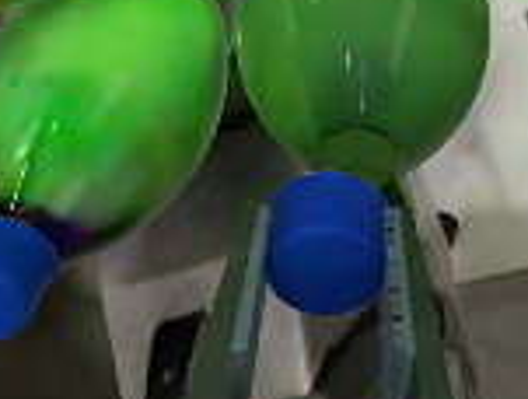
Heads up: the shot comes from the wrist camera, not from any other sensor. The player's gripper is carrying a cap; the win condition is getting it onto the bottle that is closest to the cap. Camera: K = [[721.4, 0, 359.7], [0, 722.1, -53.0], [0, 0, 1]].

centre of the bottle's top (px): (359, 201)
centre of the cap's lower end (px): (328, 218)
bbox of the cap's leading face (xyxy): [268, 170, 389, 262]
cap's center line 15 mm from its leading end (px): (326, 264)
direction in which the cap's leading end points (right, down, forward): [0.00, -0.40, 0.92]
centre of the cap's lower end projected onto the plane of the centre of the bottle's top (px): (329, 205)
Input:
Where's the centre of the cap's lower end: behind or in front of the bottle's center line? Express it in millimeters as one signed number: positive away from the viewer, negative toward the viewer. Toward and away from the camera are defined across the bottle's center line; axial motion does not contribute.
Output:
2.0
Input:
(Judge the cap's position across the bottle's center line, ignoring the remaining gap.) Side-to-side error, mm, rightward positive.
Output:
-7.7 mm
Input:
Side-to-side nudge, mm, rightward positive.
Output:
7.7 mm
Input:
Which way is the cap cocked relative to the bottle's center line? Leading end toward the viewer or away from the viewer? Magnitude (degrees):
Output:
toward, 1 deg
